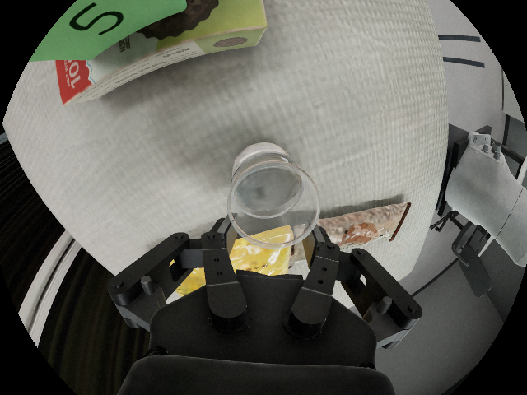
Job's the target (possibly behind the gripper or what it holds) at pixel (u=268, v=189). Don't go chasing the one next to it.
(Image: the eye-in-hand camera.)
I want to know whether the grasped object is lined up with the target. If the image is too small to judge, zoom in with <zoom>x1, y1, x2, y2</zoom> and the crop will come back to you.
<zoom>170, 130, 330, 290</zoom>
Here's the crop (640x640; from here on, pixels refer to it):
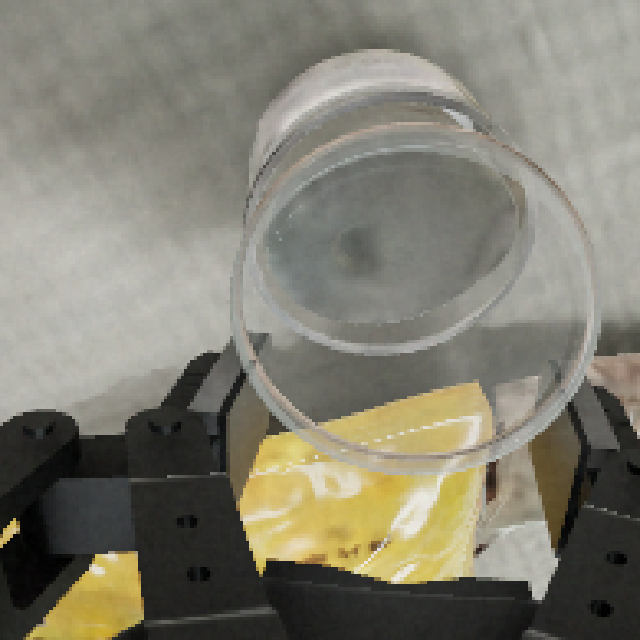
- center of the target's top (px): (395, 237)
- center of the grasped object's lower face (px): (415, 306)
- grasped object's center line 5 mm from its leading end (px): (415, 318)
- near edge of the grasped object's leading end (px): (364, 128)
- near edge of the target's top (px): (349, 100)
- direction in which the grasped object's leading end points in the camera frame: [0.07, -0.36, 0.93]
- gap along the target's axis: 21.8 mm
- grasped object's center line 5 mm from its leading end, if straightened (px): (421, 323)

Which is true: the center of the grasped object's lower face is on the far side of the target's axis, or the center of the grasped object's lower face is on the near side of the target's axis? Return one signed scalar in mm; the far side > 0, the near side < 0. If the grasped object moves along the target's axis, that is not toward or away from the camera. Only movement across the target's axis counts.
0.8

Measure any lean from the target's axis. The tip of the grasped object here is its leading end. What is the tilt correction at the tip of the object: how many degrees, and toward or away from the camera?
15° toward the camera

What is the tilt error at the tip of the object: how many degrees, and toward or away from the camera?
15° away from the camera
